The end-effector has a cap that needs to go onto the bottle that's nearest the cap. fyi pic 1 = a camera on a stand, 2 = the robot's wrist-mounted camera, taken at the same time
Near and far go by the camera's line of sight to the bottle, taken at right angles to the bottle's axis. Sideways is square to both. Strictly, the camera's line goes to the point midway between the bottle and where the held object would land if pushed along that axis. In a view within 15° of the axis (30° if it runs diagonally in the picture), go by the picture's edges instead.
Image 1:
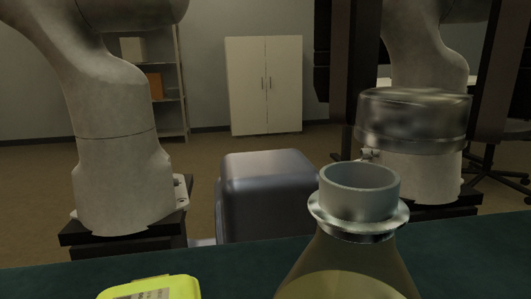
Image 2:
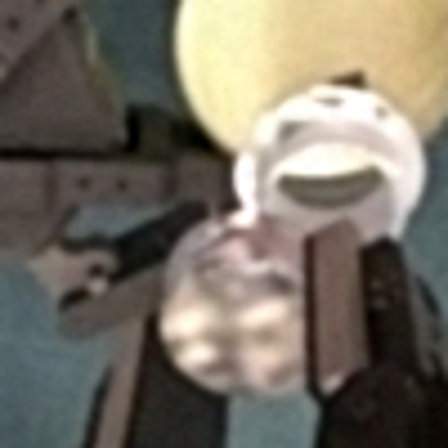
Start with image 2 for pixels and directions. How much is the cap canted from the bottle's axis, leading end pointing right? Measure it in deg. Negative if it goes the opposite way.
2
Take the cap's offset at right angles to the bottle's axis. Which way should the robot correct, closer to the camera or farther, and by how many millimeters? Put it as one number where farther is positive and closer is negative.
-4 mm
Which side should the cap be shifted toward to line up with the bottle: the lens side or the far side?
the lens side
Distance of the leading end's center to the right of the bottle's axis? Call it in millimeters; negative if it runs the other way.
-13
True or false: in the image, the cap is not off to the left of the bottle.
False
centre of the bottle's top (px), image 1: (358, 173)
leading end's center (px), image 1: (406, 137)
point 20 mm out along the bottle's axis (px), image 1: (362, 111)
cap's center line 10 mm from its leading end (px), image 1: (411, 101)
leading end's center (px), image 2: (254, 285)
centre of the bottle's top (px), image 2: (331, 210)
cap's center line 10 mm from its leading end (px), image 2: (250, 324)
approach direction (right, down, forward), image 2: [0.05, -0.63, 0.77]
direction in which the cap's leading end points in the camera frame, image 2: [0.09, -0.62, 0.78]
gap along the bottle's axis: 14 mm
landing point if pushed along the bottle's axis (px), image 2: (255, 235)
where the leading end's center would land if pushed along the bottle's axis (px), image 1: (401, 184)
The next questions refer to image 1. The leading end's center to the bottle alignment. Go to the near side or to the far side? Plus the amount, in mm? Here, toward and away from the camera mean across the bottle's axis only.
6 mm to the far side
